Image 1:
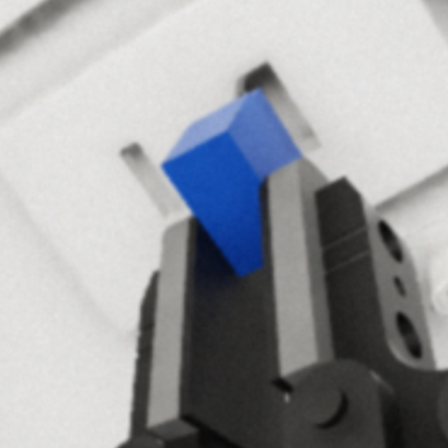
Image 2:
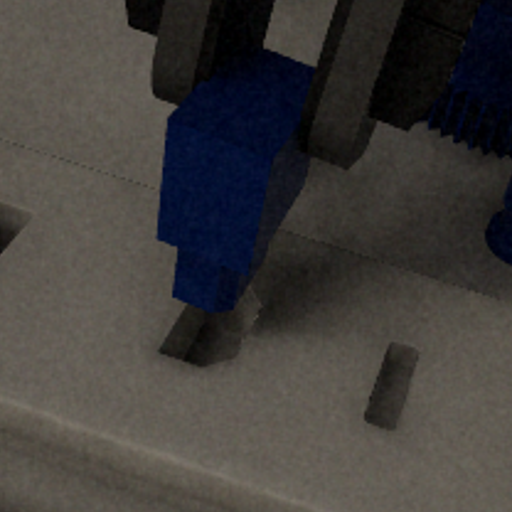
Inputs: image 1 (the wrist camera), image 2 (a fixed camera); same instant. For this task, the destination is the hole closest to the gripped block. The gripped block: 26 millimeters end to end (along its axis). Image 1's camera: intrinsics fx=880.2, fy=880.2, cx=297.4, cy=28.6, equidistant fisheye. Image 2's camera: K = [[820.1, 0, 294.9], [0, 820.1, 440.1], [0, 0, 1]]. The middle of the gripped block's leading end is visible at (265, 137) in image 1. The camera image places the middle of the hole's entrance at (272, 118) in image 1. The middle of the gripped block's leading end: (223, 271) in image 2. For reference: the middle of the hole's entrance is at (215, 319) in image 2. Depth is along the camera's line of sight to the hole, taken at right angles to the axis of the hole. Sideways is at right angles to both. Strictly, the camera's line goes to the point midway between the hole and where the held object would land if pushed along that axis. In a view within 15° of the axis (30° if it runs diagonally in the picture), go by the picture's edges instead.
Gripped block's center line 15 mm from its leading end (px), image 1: (248, 174)
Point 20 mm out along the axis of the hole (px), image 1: (254, 157)
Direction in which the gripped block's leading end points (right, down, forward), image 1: [0.15, -0.27, 0.95]
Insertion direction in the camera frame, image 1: [0.12, -0.21, 0.97]
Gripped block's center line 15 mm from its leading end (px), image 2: (240, 179)
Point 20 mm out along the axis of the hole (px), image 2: (225, 205)
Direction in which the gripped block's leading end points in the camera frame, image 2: [-0.20, 0.60, 0.78]
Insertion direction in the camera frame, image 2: [-0.14, 0.60, 0.79]
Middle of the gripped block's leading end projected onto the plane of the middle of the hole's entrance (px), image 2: (219, 317)
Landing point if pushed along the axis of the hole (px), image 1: (273, 121)

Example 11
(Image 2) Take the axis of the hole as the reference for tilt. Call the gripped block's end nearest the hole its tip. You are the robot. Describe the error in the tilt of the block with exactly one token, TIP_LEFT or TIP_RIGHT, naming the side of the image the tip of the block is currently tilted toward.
TIP_LEFT

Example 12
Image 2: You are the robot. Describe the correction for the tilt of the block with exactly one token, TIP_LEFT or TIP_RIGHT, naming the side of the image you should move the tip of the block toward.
TIP_RIGHT

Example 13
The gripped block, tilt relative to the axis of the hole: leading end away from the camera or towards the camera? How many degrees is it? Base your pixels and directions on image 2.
Towards, 0.6 degrees

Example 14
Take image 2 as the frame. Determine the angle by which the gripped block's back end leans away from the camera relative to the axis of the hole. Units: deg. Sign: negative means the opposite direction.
0.6

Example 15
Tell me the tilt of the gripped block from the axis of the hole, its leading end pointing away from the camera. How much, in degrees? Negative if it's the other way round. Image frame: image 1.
-3.9

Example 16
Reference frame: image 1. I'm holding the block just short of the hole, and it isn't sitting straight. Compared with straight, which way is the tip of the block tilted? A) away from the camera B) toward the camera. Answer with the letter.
B
